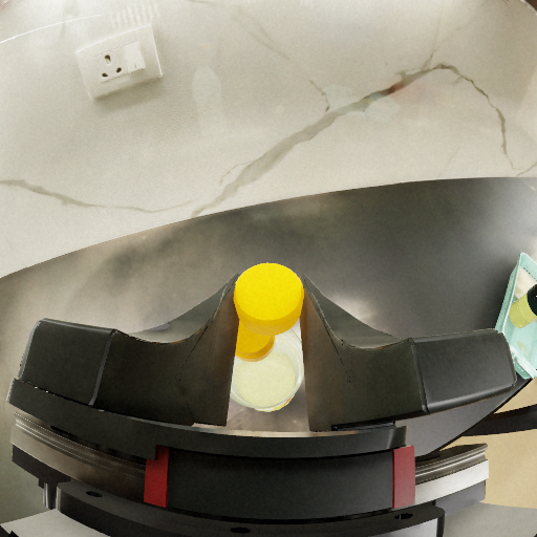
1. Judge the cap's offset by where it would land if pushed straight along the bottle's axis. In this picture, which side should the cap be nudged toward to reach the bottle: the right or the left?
It should be nudged toward the left.
